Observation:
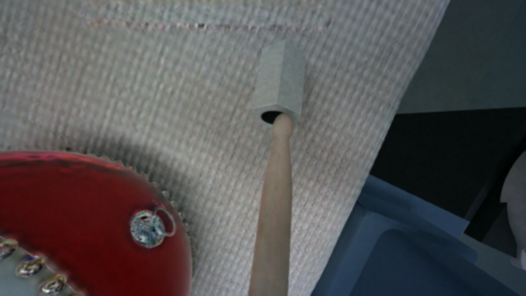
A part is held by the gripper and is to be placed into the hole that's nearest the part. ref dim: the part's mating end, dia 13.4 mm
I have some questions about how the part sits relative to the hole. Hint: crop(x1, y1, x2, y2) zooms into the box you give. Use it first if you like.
crop(230, 100, 350, 220)
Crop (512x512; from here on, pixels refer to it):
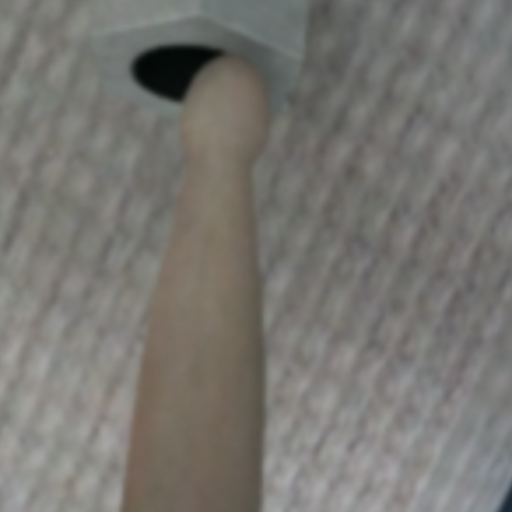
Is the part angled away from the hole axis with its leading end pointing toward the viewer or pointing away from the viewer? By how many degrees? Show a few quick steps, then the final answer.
If it were straight, the part would be seen about 61° from end-on
It's seen about 47° from end-on
Its rear end leans 61 - 47 = 14° toward the viewer, so its leading end points away from the viewer
Final answer: away, 14°
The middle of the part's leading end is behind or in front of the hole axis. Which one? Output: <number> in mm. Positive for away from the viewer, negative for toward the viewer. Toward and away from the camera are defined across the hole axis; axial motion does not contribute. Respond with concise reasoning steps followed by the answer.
Leading end at [232, 64], hole at [193, 77]
Gap along the axis ≈ 0.5 mm
Pushed straight in, it lands at [232, 61]
Its miss has a component of 20.3 px toward the viewer
Scale that way ≈ 3.12 px/mm
Offset = 20.3 / 3.12 = 6.5 mm
Final answer: -6.5
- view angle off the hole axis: 62°
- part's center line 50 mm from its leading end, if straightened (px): [194, 393]
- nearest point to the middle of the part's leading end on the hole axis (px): [193, 80]
